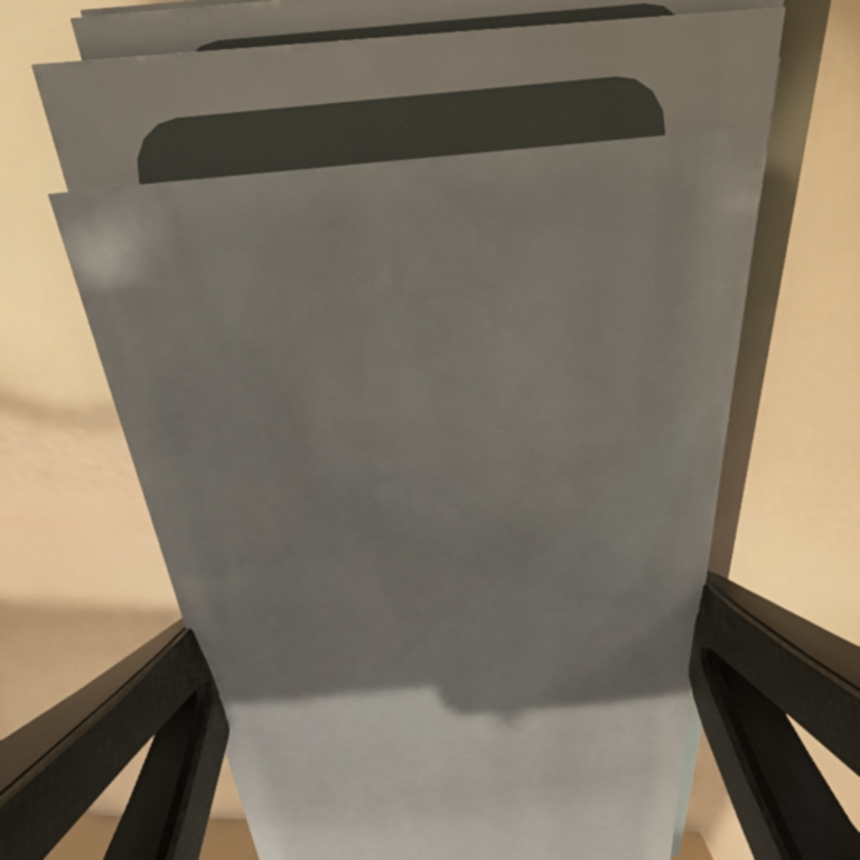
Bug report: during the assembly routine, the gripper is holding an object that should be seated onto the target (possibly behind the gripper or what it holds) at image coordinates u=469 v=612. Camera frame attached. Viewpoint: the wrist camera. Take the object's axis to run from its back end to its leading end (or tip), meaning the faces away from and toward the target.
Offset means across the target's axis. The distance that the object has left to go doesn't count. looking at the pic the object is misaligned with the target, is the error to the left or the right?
to the left

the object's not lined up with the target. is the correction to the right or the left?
to the right

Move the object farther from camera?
No
